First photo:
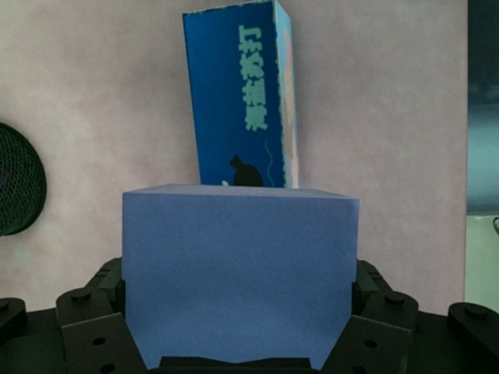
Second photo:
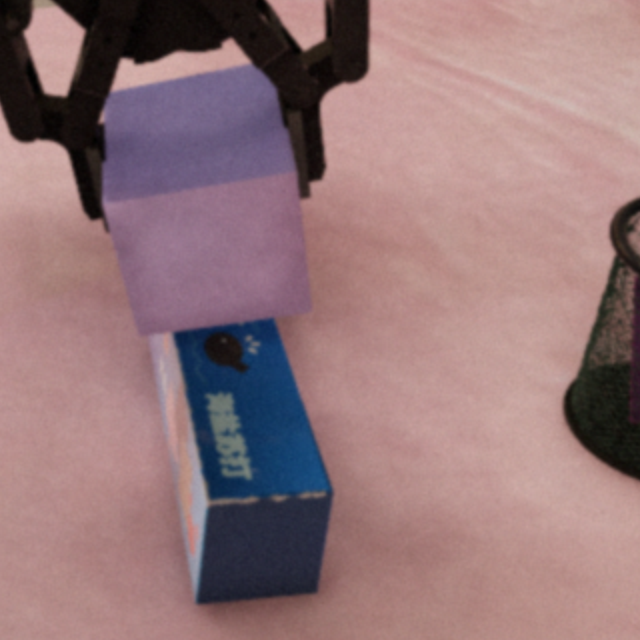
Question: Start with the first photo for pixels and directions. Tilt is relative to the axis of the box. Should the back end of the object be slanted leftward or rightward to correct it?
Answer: It should be slanted leftward.
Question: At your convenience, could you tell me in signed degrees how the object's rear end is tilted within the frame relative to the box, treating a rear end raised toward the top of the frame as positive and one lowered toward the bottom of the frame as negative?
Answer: +10°
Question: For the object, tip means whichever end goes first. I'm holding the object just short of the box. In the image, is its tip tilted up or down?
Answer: Down
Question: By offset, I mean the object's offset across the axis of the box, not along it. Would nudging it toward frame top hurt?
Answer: No
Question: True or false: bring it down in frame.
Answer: False
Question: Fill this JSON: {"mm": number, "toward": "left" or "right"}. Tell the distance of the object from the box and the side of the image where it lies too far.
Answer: {"mm": 1, "toward": "right"}
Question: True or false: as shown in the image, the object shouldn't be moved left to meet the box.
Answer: False
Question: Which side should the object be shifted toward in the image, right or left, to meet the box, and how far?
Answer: Left, 1 mm
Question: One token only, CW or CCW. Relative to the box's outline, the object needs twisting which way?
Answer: CCW
